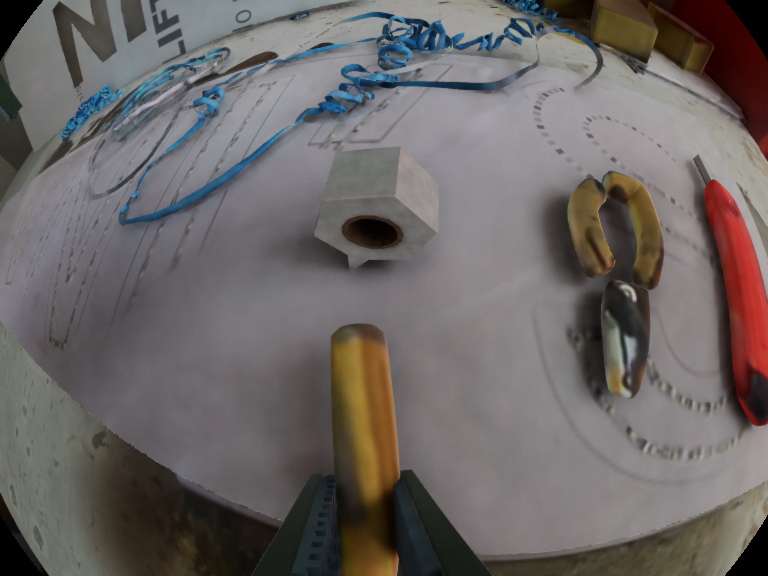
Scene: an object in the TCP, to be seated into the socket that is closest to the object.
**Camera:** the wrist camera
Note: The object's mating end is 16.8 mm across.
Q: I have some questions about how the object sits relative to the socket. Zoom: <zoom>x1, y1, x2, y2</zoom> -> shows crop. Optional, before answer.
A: <zoom>210, 90, 670, 550</zoom>
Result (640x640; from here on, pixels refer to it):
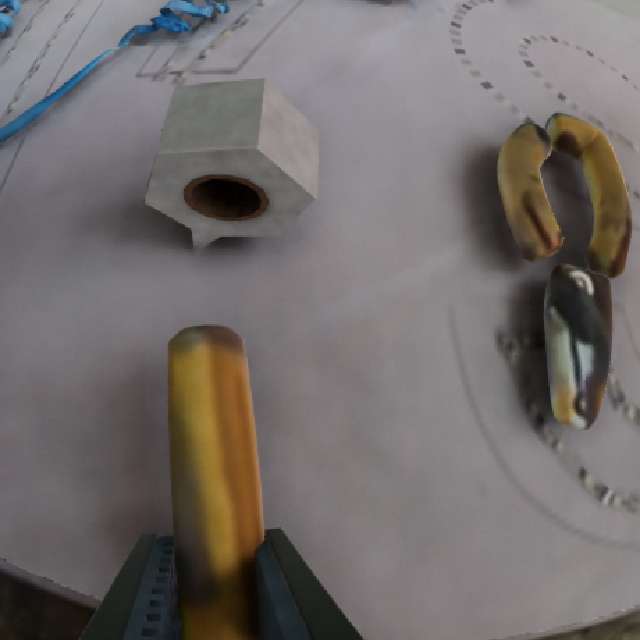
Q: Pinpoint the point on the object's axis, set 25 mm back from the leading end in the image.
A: (209, 451)
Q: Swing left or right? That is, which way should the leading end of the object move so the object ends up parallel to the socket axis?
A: Right
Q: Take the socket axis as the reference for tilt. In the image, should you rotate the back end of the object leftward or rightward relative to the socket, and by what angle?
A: Leftward, 8°
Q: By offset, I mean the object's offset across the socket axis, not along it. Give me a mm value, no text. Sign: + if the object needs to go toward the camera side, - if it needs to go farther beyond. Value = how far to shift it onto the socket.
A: -2.5
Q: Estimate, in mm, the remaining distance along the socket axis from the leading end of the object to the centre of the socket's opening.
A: 33.5 mm
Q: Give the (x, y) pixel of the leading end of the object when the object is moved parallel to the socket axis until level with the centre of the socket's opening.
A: (226, 194)
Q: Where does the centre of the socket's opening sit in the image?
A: (225, 199)
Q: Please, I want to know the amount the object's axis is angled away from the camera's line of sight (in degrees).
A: 77
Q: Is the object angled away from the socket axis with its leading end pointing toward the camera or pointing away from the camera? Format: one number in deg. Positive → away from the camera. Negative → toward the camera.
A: -1
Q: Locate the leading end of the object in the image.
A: (207, 330)
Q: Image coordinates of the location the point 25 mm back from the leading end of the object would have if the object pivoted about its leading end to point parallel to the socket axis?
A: (192, 450)
